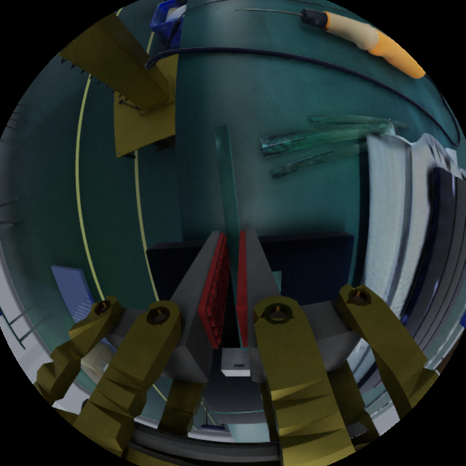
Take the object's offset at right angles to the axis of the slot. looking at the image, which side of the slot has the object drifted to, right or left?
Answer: right
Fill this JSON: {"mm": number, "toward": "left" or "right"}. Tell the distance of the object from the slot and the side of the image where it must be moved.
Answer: {"mm": 7.7, "toward": "left"}
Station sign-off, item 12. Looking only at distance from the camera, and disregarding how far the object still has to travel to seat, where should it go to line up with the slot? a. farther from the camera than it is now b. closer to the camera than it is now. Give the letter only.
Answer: b
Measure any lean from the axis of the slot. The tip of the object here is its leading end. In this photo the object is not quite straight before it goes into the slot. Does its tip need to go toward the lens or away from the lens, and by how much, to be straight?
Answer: Away from the lens, 21°
